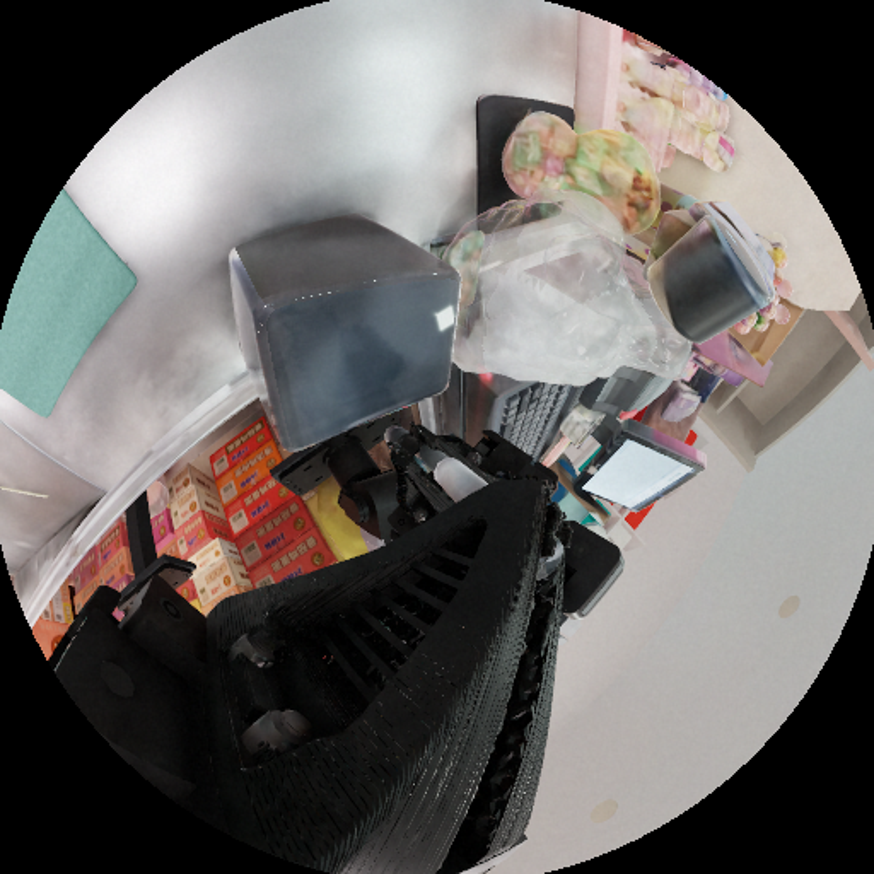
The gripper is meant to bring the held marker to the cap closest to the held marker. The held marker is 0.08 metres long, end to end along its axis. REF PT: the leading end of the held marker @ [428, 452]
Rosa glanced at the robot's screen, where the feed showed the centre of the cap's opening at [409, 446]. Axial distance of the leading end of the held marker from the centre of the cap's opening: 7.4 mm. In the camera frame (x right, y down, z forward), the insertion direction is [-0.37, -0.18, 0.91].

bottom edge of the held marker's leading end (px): [427, 461]
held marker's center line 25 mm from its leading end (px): [448, 472]
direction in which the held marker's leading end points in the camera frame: [-0.31, -0.23, 0.92]
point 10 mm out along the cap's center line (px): [416, 451]
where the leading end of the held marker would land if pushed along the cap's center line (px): [422, 448]
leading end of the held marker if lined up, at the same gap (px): [414, 449]
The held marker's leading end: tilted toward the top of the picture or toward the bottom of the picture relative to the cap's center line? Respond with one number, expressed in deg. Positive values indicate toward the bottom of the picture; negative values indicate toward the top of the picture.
-3
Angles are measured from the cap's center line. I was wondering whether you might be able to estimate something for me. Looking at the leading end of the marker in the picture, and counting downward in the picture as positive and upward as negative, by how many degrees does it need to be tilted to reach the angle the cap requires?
+3°
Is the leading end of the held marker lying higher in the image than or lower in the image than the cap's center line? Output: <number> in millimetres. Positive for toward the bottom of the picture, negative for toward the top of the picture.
2
